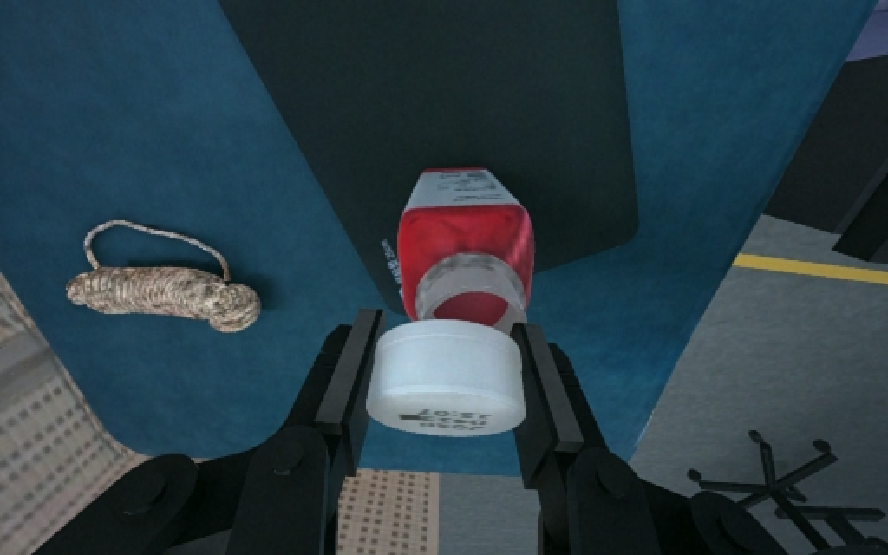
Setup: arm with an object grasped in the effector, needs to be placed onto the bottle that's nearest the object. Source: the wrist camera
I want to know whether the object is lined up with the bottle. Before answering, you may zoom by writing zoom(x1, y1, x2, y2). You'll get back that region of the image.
zoom(330, 200, 620, 490)
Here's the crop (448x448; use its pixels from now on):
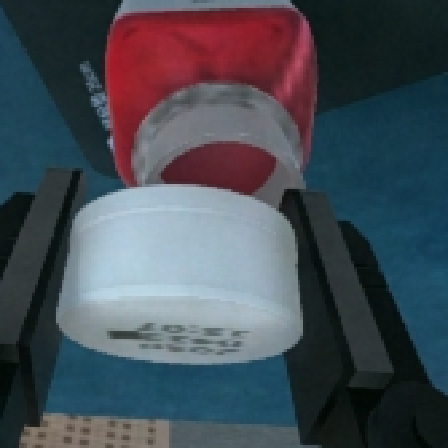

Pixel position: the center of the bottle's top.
[223, 205]

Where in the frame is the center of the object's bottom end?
[182, 240]

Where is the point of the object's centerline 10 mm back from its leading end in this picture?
[180, 295]

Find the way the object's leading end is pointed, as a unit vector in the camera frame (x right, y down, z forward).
[0.05, -0.78, 0.63]

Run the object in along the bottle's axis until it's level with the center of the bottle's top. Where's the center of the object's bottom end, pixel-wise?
[182, 204]

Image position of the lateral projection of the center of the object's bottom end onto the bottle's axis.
[228, 241]

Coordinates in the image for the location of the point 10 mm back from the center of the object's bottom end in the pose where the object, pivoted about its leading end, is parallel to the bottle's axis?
[182, 281]

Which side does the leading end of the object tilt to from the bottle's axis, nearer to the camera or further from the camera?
nearer

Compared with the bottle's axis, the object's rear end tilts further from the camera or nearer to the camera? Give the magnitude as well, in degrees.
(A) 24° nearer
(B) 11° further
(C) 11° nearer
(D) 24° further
D

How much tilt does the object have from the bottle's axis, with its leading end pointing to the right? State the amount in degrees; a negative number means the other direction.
4

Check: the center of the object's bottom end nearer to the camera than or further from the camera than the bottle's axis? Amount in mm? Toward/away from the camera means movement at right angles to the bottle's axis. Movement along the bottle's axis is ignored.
1.0 mm nearer

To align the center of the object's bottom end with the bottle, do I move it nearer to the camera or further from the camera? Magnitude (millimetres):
1.0 mm further
